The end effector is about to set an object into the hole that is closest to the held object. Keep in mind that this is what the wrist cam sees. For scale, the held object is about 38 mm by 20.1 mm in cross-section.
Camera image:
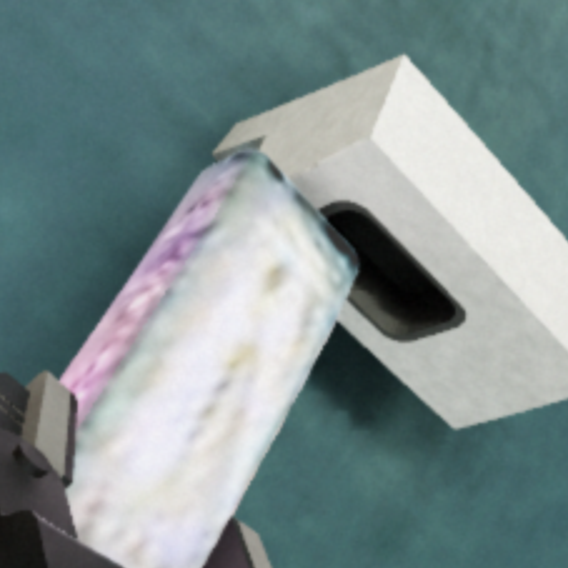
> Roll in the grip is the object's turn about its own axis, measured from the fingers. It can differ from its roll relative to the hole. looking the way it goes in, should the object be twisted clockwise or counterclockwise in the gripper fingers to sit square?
counterclockwise
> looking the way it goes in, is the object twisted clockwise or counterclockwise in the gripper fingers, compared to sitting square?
clockwise
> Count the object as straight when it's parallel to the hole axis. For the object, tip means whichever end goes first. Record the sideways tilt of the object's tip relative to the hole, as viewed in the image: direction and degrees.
Right, 2°
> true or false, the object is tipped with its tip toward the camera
true
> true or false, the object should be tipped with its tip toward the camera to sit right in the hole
false
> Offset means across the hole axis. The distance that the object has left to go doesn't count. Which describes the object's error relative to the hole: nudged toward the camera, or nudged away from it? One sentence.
It's nudged toward the camera.
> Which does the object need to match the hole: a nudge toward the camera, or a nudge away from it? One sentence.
It needs a nudge away from the camera.
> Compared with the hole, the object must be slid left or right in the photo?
Right
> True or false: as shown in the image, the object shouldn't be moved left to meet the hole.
True
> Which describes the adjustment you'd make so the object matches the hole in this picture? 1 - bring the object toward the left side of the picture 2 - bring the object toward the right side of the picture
2
